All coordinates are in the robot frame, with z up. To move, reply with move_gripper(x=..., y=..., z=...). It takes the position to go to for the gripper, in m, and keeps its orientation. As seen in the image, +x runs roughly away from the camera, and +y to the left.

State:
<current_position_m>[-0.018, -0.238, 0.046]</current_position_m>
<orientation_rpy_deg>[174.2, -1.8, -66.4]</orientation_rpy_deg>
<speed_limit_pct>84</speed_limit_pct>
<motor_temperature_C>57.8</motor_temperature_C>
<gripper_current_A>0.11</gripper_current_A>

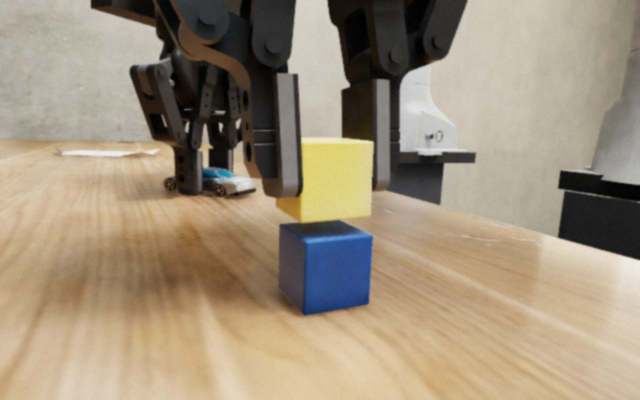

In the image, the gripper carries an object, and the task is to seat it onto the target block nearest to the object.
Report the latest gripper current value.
0.11 A
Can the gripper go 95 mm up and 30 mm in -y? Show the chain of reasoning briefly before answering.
Now at [-0.018, -0.238, 0.046]
Move by [0.000, -0.030, 0.095]
x: -0.018 + 0.000 = -0.018
y: -0.238 - 0.030 = -0.268
z: 0.046 + 0.095 = 0.141
Answer: move_gripper(x=-0.018, y=-0.268, z=0.141)
